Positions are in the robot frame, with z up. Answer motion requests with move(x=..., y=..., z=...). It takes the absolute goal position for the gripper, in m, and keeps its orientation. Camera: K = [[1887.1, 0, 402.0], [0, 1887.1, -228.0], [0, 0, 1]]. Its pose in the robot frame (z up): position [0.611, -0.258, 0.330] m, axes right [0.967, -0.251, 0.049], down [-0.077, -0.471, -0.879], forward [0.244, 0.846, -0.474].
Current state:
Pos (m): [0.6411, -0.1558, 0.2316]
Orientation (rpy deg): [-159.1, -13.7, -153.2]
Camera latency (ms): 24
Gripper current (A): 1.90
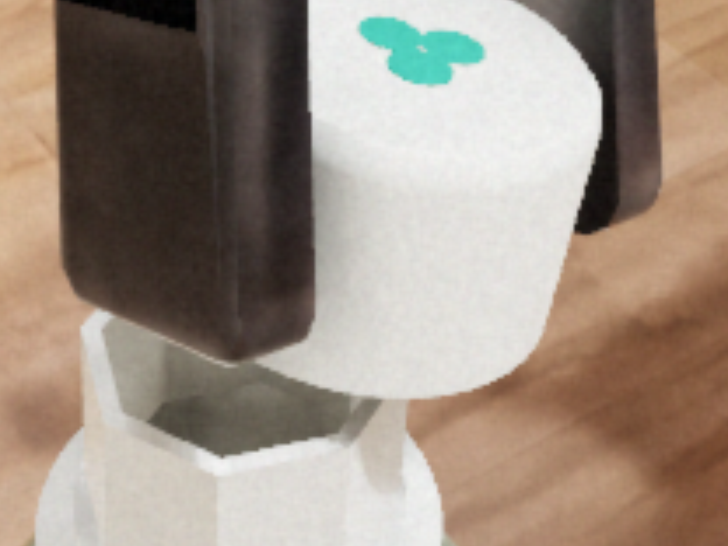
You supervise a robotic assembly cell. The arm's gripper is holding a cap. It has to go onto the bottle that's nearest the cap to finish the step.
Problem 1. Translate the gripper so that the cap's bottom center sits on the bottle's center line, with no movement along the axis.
move(x=0.6324, y=-0.1583, z=0.2316)
